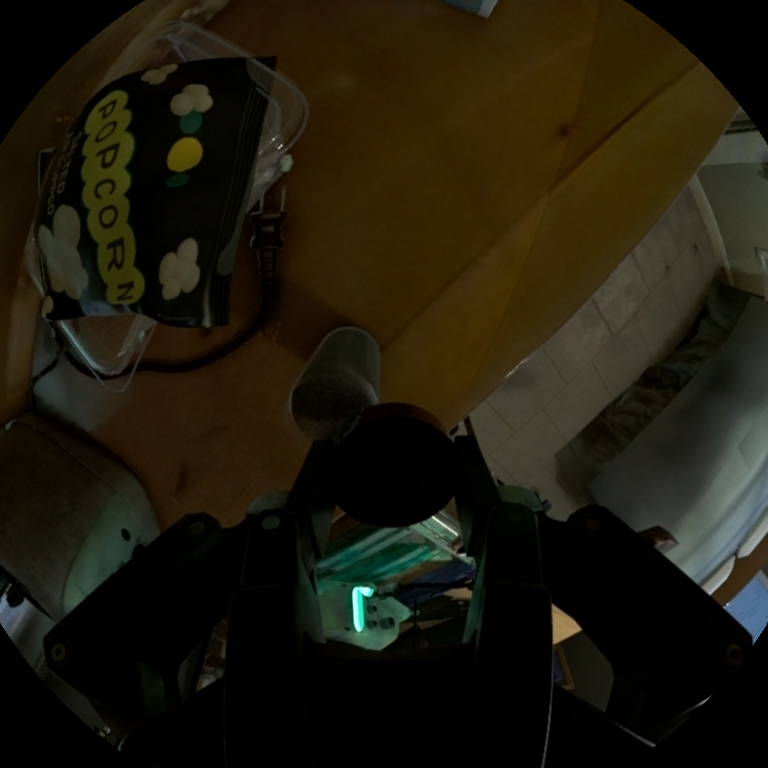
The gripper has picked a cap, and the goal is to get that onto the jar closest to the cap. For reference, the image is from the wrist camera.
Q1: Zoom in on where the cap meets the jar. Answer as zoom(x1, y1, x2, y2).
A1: zoom(210, 280, 570, 640)
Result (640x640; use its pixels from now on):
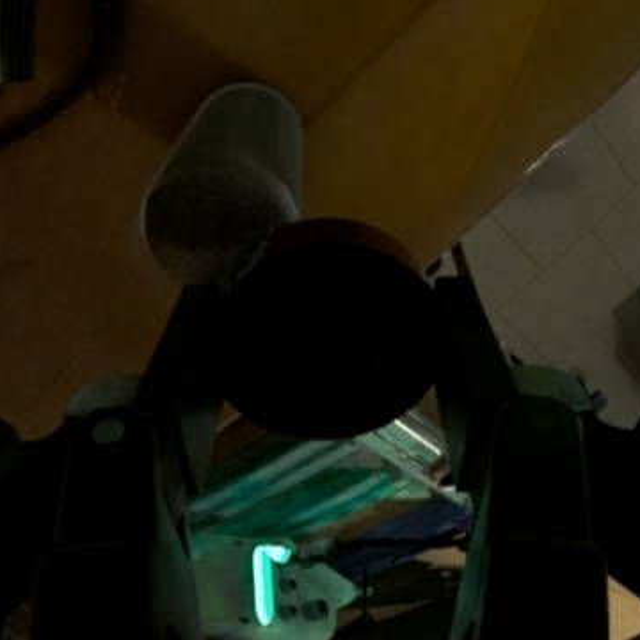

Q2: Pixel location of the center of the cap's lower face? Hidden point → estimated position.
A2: (324, 319)

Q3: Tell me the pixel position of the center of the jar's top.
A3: (217, 235)

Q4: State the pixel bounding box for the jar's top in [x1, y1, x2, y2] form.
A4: [145, 166, 291, 296]

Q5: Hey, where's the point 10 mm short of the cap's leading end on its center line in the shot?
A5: (327, 347)

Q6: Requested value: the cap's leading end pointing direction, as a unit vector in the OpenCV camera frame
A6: [-0.04, -0.31, 0.95]

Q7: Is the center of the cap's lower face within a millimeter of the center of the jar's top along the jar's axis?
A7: no

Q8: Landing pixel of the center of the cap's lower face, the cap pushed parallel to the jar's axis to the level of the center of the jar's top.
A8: (320, 249)

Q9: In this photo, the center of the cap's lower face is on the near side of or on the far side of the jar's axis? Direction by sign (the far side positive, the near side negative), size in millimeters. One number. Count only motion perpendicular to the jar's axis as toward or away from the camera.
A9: 0

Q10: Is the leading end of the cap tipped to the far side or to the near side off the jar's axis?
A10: far side

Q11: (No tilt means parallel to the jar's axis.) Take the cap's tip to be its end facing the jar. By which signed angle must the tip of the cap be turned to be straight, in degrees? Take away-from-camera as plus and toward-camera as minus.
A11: -4°

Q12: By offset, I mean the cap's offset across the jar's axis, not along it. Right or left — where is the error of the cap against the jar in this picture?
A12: Right

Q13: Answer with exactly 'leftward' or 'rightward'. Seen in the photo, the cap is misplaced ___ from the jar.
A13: rightward
